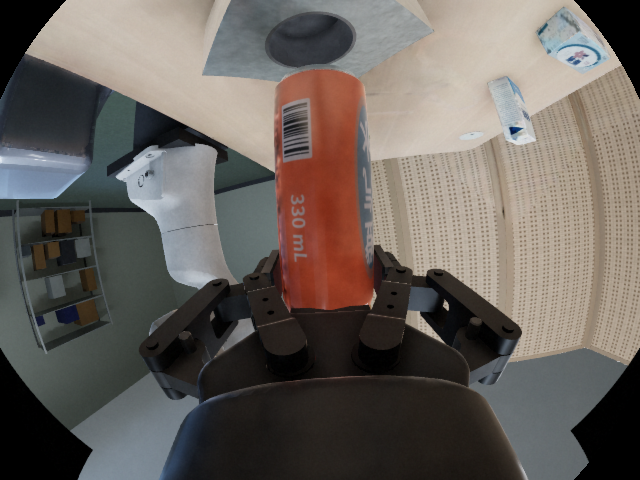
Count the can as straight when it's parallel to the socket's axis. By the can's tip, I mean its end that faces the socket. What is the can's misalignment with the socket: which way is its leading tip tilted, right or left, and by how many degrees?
Right, 7 degrees
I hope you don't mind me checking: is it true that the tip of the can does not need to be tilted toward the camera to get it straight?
Yes
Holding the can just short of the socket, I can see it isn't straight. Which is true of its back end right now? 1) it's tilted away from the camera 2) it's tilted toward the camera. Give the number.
1
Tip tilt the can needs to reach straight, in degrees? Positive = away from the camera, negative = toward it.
+4°
